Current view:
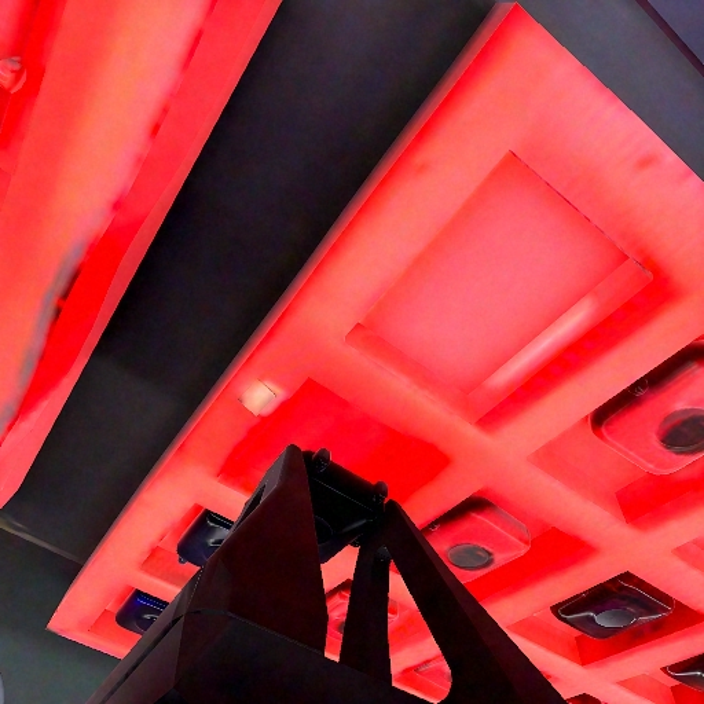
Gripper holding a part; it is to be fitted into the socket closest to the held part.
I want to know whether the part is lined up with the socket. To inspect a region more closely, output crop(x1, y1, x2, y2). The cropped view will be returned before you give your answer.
crop(120, 280, 540, 700)
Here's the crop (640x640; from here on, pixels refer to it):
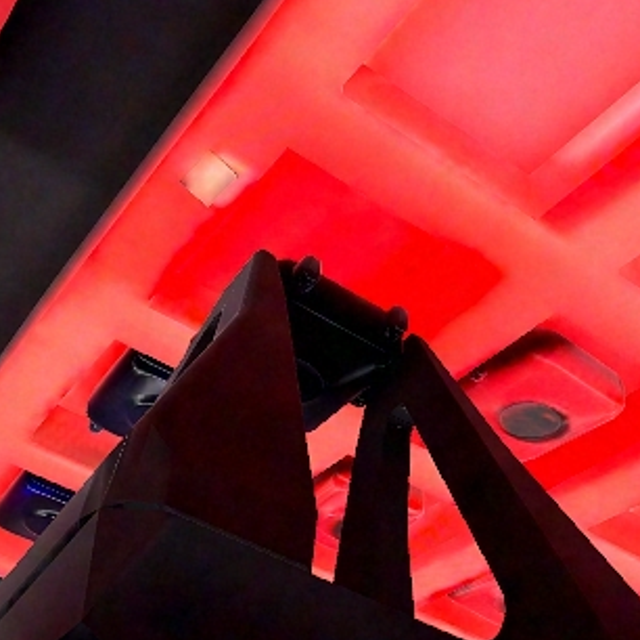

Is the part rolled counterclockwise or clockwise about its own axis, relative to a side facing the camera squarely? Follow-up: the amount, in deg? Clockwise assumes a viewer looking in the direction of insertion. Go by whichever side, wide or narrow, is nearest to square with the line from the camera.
26° clockwise

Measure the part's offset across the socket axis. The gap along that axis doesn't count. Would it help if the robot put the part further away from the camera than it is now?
No
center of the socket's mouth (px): (303, 286)
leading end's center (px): (293, 336)
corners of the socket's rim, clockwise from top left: (289, 143), (480, 264), (313, 394), (144, 305)
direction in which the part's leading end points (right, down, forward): [0.08, -0.54, 0.84]
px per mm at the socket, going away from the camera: 3.1
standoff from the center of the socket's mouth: 10 mm
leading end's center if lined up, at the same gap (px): (296, 321)
